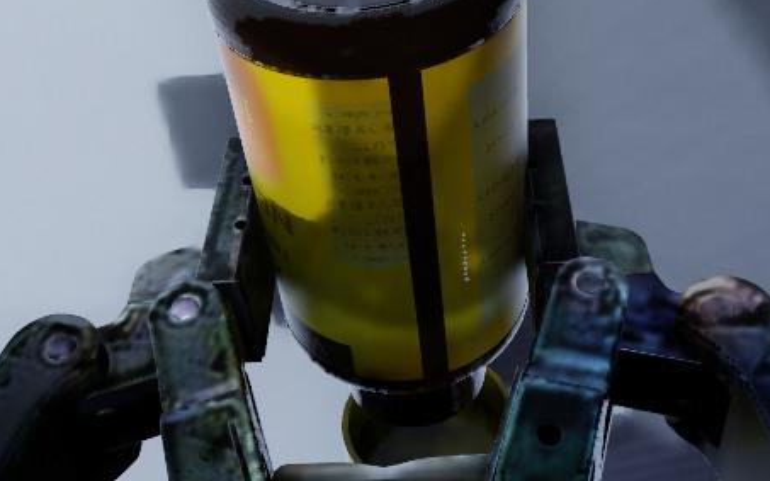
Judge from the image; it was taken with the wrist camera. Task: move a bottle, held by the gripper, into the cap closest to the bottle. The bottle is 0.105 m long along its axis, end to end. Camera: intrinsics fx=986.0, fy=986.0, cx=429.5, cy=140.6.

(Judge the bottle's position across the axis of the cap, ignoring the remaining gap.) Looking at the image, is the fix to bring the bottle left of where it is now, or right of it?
The fix is to bring it right.
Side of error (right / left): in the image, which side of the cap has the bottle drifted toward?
Left
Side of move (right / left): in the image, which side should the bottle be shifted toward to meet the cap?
Right
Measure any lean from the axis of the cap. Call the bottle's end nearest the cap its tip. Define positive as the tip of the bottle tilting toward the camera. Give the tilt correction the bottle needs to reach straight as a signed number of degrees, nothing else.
2
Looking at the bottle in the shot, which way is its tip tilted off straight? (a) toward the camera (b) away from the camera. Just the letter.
b
